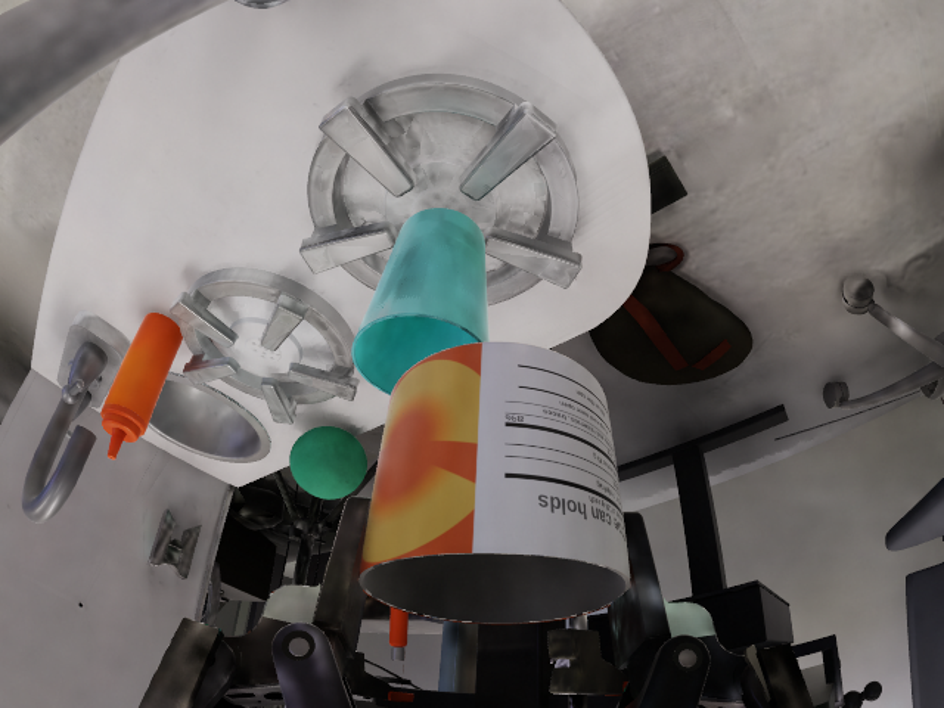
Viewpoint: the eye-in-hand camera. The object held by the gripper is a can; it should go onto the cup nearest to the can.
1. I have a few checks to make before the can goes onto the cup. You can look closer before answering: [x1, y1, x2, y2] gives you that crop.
[280, 128, 860, 708]
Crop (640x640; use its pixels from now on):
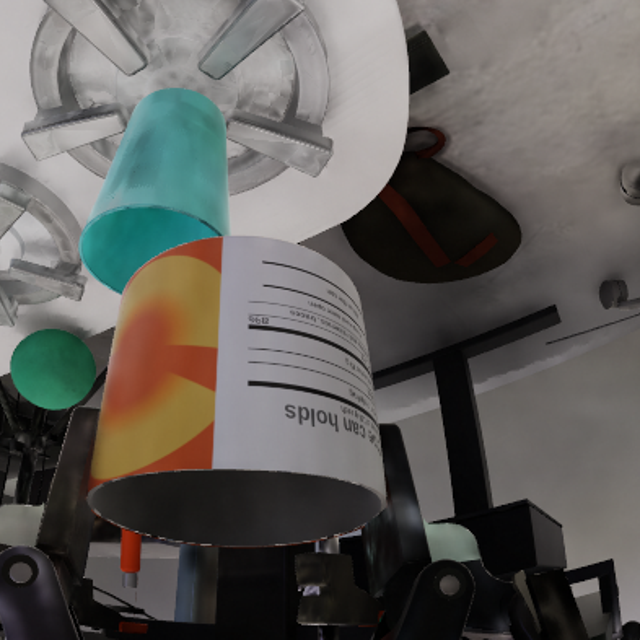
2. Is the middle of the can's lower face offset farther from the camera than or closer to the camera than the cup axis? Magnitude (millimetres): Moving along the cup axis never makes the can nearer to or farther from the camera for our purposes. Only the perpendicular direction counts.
closer, 8.9 mm
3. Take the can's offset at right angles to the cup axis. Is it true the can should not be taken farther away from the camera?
No
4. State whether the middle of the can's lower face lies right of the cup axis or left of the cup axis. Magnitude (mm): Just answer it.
right, 26.2 mm
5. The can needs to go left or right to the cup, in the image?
Left
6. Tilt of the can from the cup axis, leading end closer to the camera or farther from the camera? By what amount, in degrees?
farther, 4°
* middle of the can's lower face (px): [240, 318]
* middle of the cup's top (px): [154, 260]
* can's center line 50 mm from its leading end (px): [236, 497]
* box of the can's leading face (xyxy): [121, 232, 360, 377]
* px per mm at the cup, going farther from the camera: 2.0
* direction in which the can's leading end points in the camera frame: [0.05, -0.72, 0.69]
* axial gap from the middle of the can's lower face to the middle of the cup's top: 23.7 mm
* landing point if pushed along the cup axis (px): [242, 250]
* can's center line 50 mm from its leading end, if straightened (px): [232, 501]
